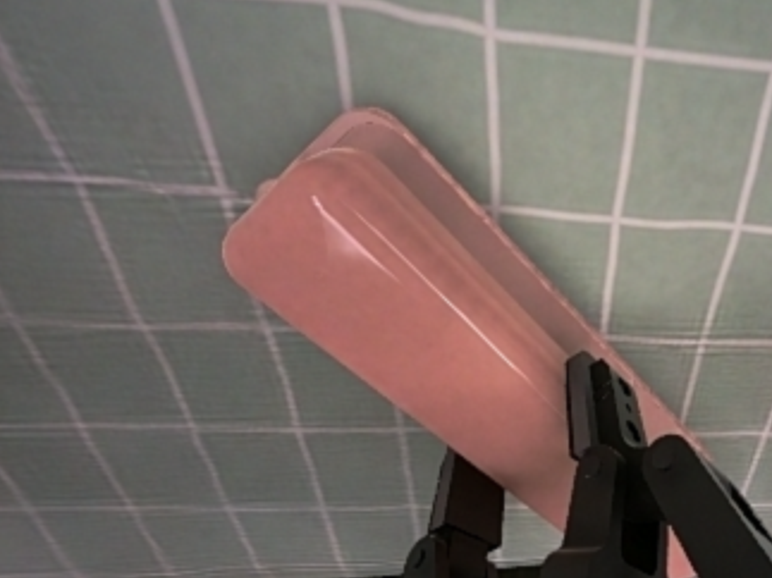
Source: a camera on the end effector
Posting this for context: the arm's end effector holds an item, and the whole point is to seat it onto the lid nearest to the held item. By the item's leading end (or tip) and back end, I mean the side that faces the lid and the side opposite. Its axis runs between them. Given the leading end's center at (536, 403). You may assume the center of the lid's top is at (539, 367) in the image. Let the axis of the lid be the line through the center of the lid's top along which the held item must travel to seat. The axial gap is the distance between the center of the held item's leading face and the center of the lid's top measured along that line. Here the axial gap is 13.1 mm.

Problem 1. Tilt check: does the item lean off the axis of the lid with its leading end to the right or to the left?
right
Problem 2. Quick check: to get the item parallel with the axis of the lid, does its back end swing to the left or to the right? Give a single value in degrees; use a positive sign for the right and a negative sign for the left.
4
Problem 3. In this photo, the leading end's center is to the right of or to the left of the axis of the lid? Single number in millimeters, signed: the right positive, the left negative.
0
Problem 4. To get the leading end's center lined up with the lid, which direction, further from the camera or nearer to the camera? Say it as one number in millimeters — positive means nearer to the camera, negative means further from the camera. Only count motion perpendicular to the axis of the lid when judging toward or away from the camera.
5
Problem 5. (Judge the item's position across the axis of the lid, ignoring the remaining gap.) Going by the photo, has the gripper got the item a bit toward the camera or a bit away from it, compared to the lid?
A bit away from the camera, 5 mm.
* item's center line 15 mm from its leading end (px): (530, 436)
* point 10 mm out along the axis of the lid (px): (538, 385)
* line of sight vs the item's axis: 43 degrees
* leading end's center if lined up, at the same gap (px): (537, 391)
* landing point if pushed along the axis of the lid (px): (537, 379)
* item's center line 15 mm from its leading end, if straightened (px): (533, 436)
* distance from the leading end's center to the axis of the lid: 5 mm
